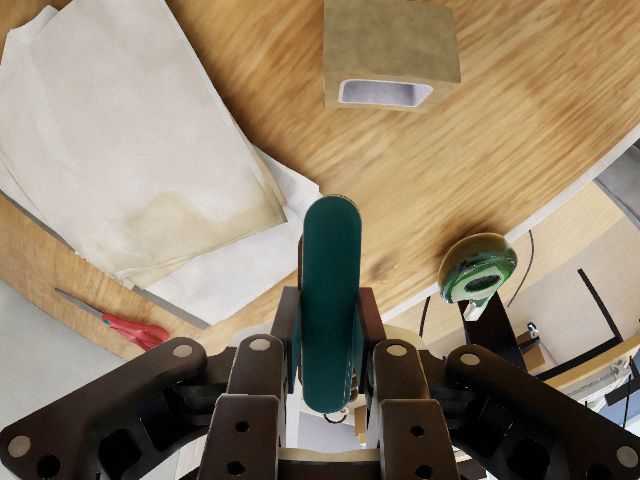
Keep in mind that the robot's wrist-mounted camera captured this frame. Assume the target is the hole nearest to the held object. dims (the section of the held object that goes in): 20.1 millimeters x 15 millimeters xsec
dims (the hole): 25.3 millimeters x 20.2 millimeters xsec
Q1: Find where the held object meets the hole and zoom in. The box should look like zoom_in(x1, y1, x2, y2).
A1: zoom_in(210, 30, 590, 410)
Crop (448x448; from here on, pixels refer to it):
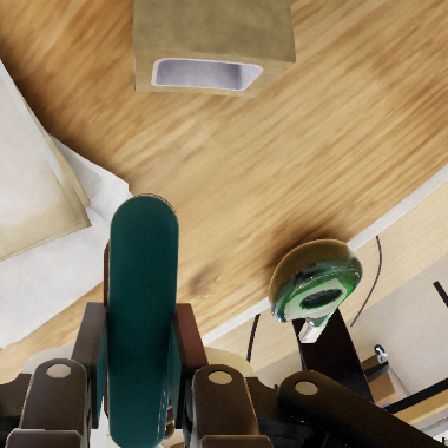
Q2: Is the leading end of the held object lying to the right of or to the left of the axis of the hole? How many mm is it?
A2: 16.1 mm left
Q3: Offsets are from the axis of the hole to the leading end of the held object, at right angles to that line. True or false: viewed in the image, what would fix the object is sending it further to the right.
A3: True
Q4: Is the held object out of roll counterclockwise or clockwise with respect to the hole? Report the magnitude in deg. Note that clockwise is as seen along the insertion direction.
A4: 5.3° counterclockwise
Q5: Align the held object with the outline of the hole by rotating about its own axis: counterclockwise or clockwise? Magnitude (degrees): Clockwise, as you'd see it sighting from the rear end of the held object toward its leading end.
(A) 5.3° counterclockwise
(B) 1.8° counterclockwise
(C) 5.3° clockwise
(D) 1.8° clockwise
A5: C
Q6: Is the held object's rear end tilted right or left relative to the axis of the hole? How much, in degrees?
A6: 0.4° left
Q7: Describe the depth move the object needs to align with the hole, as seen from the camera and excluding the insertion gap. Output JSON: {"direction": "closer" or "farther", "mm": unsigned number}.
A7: {"direction": "closer", "mm": 14.2}
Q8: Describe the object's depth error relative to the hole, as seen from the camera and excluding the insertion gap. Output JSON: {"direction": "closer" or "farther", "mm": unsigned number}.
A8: {"direction": "farther", "mm": 14.2}
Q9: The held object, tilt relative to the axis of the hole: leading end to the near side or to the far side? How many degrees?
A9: 4.2° to the near side
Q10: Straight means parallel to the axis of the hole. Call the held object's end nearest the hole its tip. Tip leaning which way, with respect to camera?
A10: Toward the camera.
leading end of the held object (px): [146, 194]
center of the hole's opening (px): [204, 75]
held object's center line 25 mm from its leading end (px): [144, 276]
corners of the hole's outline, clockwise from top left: [159, 58], [262, 66], [240, 89], [155, 84]
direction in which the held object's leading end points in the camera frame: [0.01, -0.98, -0.19]
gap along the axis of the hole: 31.9 mm
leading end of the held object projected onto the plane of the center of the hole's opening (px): [147, 90]
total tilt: 4.2°
